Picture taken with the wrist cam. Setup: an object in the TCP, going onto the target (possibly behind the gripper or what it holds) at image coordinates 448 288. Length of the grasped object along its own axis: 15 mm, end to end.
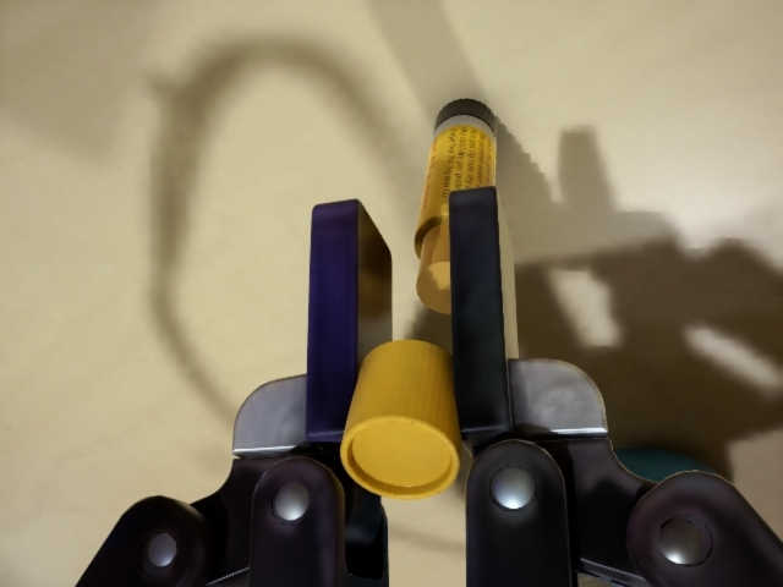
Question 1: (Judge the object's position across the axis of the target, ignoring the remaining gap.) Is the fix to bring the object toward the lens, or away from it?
Away from the lens, 6 mm.
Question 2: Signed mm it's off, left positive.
4 mm
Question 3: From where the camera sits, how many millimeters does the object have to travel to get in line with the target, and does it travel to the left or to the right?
4 mm, to the right
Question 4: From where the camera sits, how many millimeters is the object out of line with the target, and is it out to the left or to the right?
4 mm, to the left
